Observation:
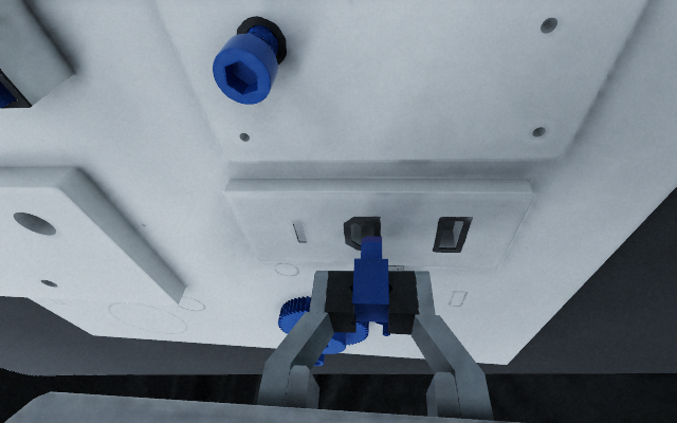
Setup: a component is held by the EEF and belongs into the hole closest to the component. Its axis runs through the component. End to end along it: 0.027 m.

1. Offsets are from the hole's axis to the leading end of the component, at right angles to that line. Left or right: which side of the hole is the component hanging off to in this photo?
right
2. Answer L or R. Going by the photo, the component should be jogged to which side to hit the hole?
L
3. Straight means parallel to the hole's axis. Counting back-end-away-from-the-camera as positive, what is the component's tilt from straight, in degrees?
7 degrees
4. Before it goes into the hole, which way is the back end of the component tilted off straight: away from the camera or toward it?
The back end is tilted 7° away from the camera.
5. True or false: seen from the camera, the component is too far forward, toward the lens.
True
